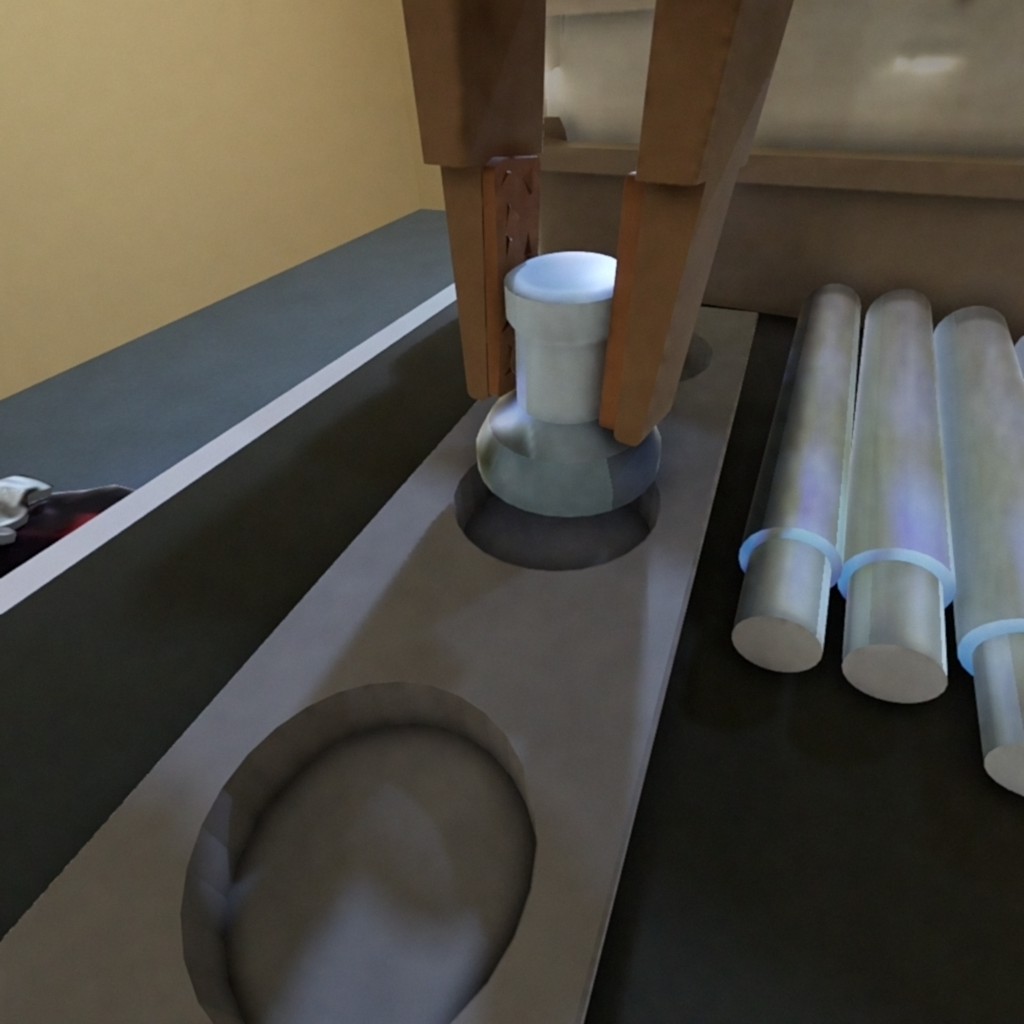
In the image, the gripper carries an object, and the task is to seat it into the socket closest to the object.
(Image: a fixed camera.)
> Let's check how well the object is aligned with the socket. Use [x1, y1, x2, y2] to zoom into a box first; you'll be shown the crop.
[310, 140, 830, 660]
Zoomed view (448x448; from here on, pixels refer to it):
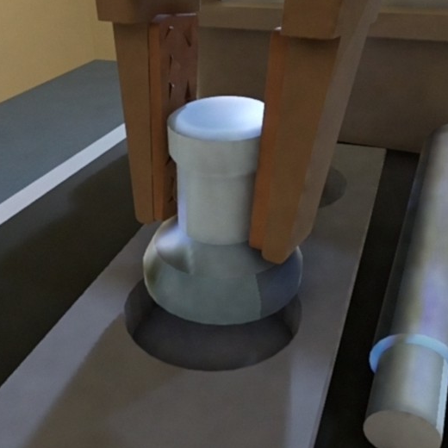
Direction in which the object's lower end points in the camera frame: [0.06, 0.73, 0.68]
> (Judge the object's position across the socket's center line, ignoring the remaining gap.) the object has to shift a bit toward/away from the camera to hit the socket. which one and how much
toward, 10.4 mm
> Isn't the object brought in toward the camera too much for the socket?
No
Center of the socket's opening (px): [211, 305]
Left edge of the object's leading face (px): [145, 272]
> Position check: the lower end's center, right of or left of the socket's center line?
Right
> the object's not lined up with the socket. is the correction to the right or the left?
to the left
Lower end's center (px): [221, 272]
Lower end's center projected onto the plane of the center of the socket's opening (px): [221, 275]
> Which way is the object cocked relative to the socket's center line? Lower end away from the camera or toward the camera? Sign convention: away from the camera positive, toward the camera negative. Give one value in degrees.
1
